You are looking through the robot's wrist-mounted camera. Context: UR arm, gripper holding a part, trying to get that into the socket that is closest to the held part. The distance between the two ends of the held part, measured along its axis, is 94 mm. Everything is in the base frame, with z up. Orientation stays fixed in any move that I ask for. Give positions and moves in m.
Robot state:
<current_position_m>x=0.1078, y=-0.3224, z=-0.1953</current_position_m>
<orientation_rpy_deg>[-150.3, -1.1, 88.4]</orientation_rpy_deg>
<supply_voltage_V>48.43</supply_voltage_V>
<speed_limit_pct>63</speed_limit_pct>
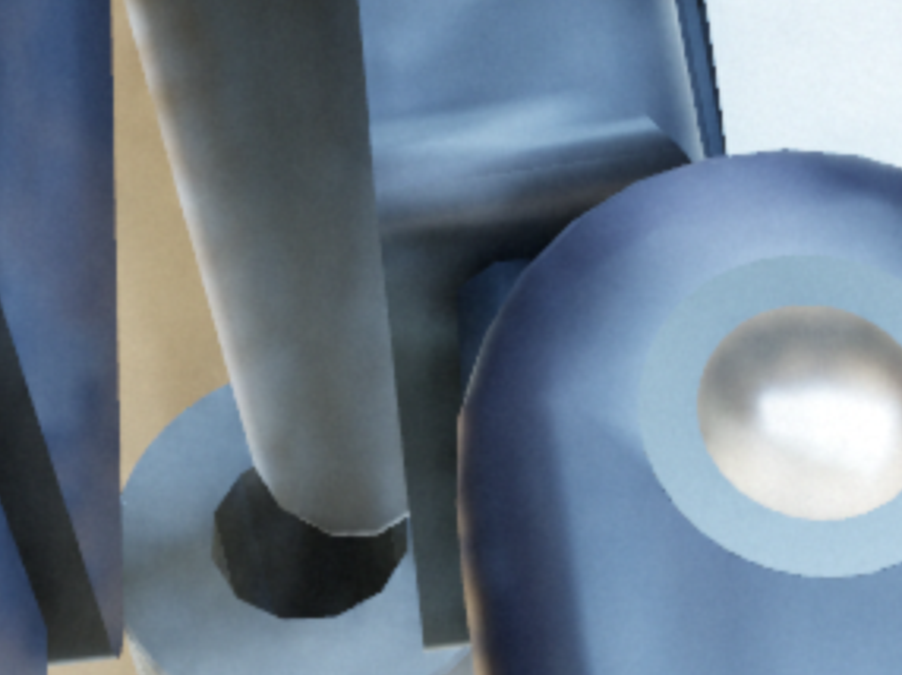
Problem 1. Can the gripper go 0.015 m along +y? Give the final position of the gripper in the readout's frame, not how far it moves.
x=0.1078, y=-0.3074, z=-0.1953
